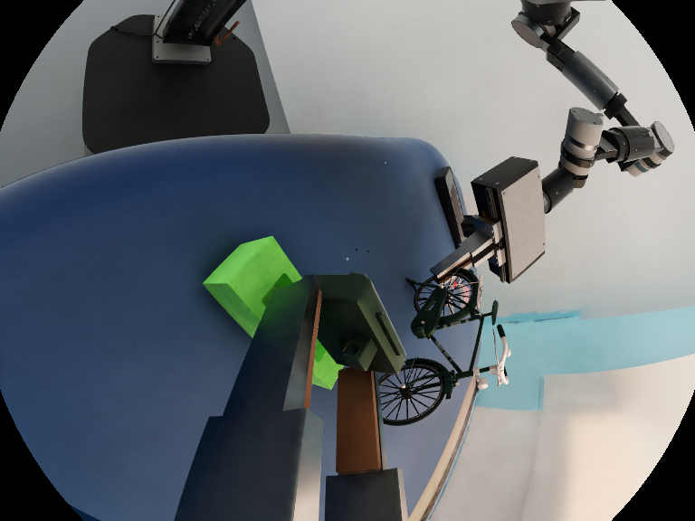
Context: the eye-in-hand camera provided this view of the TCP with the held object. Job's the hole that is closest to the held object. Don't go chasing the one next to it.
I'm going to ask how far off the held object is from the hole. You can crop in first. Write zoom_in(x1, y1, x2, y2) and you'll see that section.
zoom_in(200, 190, 410, 400)
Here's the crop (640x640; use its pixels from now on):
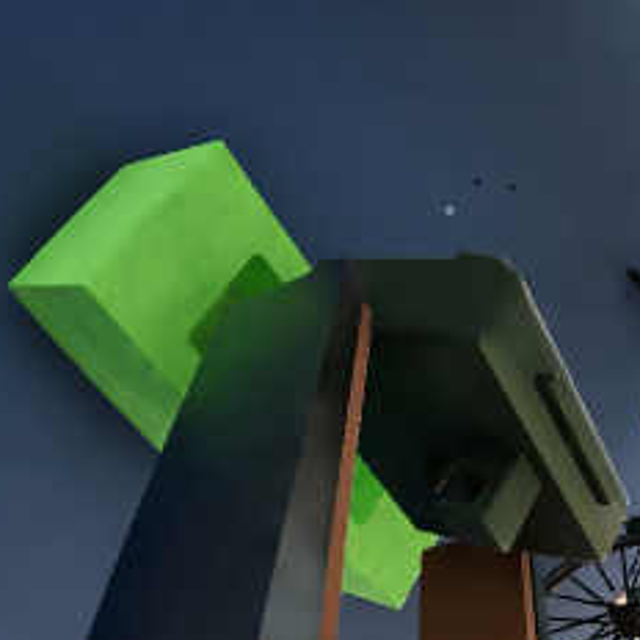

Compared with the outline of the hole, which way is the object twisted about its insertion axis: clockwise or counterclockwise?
It's twisted clockwise.
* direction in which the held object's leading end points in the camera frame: [-0.79, 0.08, 0.61]

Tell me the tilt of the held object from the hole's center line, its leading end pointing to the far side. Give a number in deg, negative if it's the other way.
-0.2
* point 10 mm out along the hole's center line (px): (358, 407)
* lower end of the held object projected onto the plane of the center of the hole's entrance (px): (297, 396)
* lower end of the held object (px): (371, 405)

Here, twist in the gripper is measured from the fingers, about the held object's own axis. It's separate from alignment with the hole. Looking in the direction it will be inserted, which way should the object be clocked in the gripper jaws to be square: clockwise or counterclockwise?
Counterclockwise

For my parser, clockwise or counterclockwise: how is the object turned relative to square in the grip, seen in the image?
clockwise
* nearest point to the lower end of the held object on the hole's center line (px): (386, 410)
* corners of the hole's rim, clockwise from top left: (257, 248), (410, 446), (362, 529), (184, 338)
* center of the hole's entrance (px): (311, 401)
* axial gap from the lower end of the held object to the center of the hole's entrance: 15.5 mm
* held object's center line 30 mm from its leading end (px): (565, 424)

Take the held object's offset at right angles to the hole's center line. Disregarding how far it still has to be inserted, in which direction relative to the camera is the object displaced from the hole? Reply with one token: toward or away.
toward

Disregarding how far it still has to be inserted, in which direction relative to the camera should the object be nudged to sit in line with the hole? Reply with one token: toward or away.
away
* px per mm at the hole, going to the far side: 4.9

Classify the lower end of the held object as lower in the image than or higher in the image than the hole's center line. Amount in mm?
higher, 0.4 mm
